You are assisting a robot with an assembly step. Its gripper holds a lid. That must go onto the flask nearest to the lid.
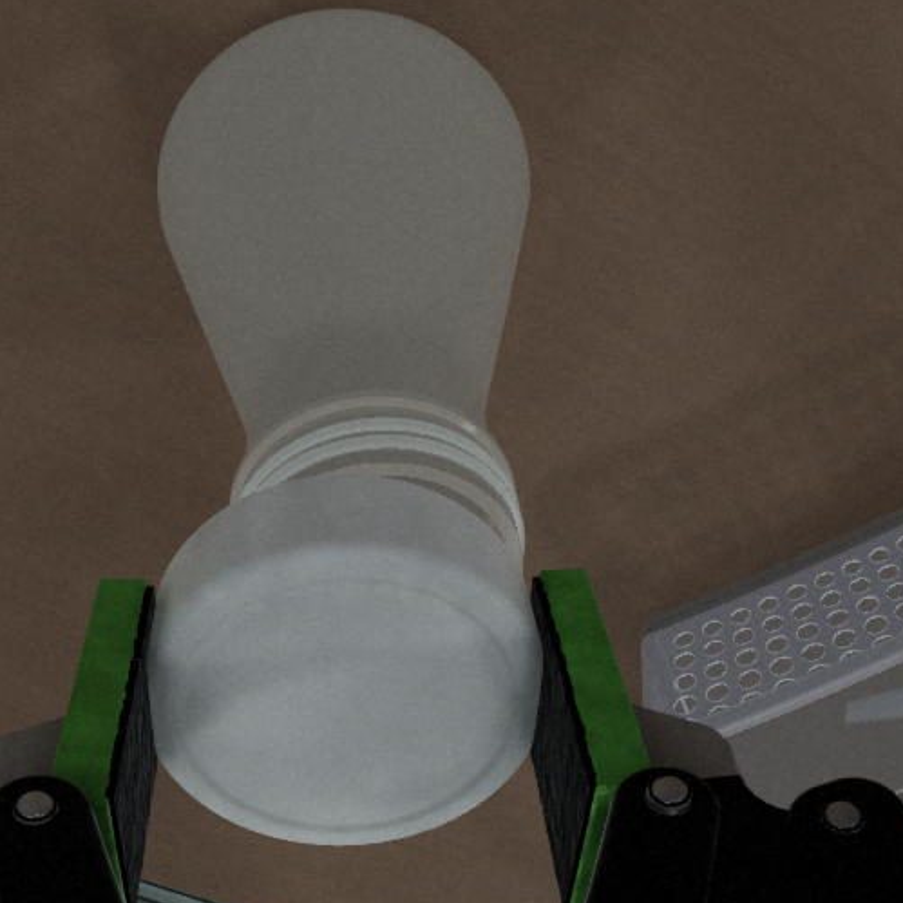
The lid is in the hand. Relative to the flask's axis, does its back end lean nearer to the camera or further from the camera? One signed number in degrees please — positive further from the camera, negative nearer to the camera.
-6

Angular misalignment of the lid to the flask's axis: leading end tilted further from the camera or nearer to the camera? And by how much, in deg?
further, 6°

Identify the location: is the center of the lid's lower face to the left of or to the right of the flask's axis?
left

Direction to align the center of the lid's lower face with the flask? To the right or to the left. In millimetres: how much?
right, 6.2 mm

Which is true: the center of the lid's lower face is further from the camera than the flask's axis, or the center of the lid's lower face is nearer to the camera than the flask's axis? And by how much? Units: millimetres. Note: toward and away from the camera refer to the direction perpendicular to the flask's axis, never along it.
nearer, 3.6 mm

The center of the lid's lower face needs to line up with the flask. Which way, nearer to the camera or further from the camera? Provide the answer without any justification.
further

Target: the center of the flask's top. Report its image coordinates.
x=380, y=580

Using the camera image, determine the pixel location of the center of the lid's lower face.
x=342, y=631

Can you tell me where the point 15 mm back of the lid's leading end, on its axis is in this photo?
x=344, y=699

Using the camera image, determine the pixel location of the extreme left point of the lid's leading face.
x=155, y=640

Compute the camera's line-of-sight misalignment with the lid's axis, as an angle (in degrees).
38°

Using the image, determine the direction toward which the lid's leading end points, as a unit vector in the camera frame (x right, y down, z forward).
[0.01, -0.38, 0.92]

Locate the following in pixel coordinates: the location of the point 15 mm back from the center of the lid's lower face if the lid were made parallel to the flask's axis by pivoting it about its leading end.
x=345, y=708

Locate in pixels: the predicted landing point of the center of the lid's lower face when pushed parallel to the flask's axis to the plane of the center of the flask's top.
x=339, y=566
